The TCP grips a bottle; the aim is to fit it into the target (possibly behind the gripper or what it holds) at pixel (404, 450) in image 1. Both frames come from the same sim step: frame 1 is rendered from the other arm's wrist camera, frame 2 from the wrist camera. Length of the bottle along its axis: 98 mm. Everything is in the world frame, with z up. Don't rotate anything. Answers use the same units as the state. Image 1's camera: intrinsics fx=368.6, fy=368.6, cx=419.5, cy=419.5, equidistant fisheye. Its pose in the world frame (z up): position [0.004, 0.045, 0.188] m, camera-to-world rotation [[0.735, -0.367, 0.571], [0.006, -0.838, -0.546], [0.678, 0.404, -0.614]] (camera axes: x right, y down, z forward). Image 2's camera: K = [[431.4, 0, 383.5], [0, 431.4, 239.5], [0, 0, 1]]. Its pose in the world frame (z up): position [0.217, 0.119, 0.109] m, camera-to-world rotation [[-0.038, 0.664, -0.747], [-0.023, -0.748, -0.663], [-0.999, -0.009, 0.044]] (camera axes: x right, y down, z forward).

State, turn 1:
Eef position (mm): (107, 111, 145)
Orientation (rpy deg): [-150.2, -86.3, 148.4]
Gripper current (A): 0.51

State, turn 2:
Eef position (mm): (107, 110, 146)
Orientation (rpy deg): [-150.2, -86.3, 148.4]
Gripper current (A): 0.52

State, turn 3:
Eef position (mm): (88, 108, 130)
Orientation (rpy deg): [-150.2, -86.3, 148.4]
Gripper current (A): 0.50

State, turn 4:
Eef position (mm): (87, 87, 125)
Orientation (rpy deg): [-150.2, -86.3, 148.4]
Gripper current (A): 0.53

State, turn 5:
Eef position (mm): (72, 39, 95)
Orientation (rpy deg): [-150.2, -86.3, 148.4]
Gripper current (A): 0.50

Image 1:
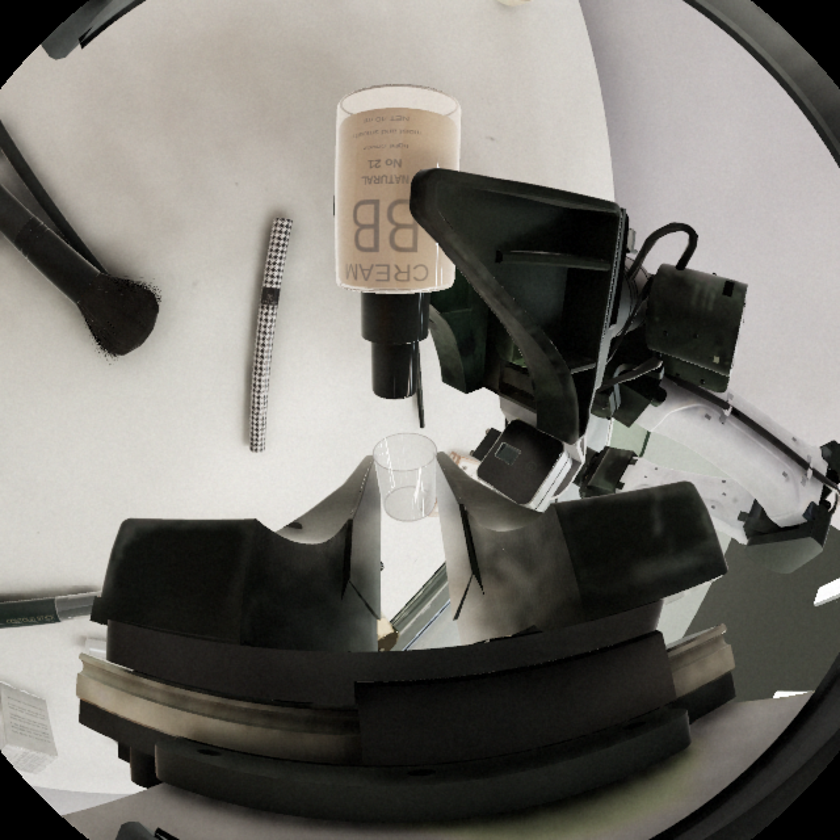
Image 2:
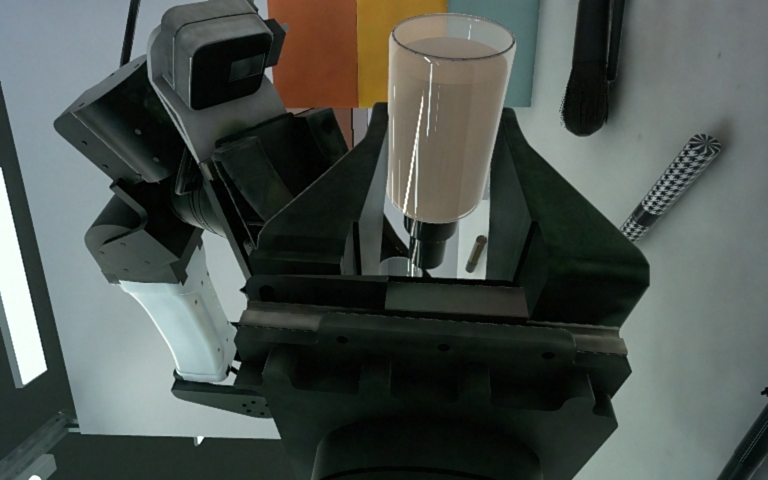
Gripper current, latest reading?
0.50 A
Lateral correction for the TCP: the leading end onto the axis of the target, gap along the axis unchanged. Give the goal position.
(66, 39, 106)
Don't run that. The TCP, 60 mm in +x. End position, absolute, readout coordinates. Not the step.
(132, 39, 95)
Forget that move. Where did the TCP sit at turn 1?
(107, 111, 145)
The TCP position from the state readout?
(72, 39, 95)
